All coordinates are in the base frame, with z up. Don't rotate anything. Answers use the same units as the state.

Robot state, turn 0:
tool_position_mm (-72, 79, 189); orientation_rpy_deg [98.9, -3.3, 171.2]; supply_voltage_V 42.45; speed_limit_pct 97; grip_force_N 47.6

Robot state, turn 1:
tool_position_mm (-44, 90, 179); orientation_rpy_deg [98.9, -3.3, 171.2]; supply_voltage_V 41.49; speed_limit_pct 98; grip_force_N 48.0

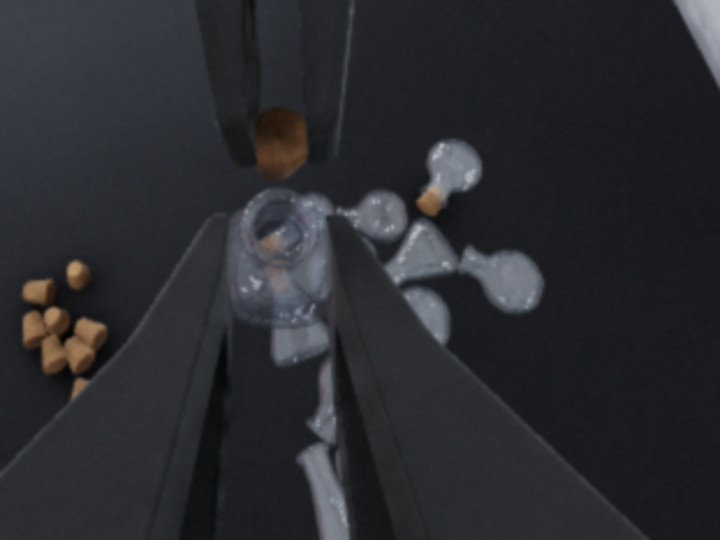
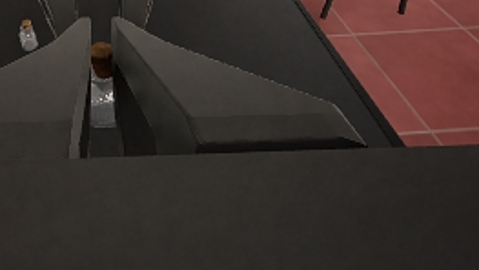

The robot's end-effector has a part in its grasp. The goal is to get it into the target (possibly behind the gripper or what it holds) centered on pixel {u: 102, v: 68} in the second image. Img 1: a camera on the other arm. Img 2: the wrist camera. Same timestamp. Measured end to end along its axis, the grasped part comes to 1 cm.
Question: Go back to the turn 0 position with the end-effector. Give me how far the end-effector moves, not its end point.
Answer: (-28, -11, 10)
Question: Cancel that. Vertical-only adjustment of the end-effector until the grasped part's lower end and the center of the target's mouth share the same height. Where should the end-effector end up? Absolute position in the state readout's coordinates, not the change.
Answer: (-44, 90, 175)
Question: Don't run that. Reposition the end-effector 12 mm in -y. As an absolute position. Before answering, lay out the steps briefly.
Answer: Now at (-44, 90, 179)
Move by (0, -12, 0)
x: -44 + 0 = -44
y: 90 - 12 = 78
z: 179 + 0 = 179
So: (-44, 78, 179)
